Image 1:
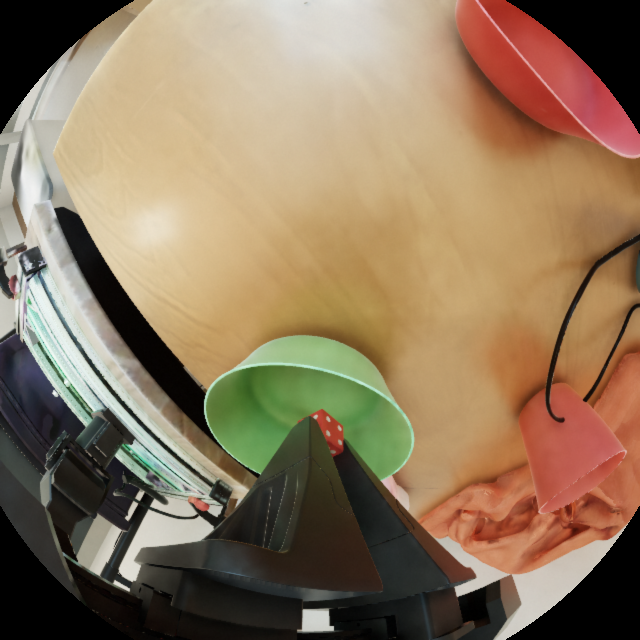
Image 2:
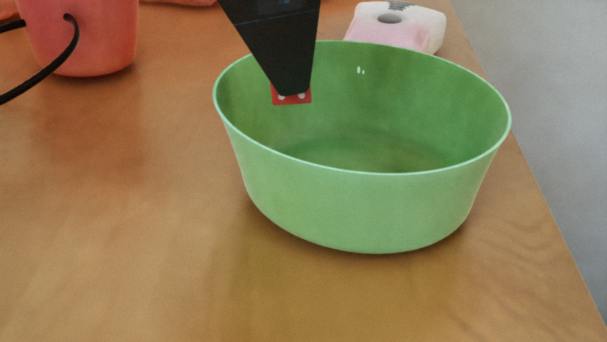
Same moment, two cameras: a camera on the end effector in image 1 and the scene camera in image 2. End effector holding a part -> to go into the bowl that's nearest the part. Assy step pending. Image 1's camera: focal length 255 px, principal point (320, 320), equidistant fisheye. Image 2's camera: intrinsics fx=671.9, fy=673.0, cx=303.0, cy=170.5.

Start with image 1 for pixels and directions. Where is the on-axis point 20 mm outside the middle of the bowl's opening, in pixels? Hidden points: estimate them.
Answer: (295, 477)
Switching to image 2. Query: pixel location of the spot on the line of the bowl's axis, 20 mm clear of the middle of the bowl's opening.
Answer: (366, 49)
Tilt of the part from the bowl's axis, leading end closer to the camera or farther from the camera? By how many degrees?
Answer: closer, 1°
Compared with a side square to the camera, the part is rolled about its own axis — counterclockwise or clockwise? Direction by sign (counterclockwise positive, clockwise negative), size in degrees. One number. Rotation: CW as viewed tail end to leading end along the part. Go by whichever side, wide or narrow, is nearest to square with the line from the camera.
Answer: 2
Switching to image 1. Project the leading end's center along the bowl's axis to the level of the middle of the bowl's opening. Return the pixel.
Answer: (323, 410)
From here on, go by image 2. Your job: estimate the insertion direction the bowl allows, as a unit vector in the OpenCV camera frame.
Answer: [-0.06, 0.85, 0.53]
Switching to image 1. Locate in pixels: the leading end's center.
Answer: (320, 423)
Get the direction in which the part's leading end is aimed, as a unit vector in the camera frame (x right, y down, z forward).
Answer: [0.06, -0.44, 0.90]
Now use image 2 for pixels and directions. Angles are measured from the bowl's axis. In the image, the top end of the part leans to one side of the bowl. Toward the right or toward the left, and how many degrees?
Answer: Toward the left, 6°
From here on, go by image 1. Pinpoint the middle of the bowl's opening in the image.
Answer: (303, 446)
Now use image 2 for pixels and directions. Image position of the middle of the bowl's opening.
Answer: (360, 95)
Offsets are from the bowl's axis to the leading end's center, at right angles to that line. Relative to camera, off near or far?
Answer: Near
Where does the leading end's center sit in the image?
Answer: (291, 96)
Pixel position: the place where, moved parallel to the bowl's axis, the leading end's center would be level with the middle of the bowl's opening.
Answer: (290, 115)
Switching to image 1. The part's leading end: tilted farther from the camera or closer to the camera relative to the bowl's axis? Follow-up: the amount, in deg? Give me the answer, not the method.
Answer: farther, 3°
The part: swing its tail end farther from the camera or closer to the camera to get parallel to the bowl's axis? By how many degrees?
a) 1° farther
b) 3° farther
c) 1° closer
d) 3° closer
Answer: b
